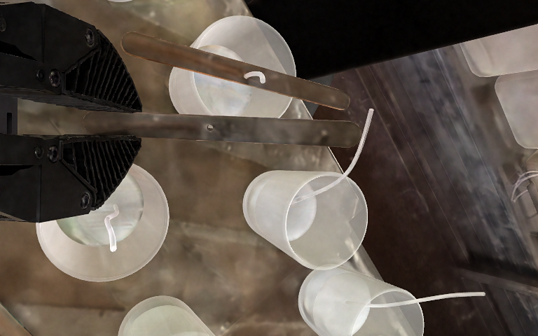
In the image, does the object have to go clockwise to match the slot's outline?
Yes.
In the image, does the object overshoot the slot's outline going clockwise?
No.
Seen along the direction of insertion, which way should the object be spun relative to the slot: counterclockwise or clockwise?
It should be spun clockwise.
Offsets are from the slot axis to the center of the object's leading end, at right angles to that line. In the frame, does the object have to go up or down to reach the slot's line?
It has to go down in the frame.
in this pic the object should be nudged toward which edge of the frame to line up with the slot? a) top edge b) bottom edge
b
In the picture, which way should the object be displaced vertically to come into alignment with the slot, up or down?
Down
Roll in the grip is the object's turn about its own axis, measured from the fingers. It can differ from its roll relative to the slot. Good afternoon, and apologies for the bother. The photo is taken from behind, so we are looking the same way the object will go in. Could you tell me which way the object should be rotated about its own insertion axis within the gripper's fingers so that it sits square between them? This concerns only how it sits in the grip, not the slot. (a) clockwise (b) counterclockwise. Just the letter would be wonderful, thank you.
a
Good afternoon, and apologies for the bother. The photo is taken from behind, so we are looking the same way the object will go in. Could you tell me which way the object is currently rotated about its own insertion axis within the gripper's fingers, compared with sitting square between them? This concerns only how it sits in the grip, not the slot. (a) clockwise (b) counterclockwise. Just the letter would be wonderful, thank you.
b
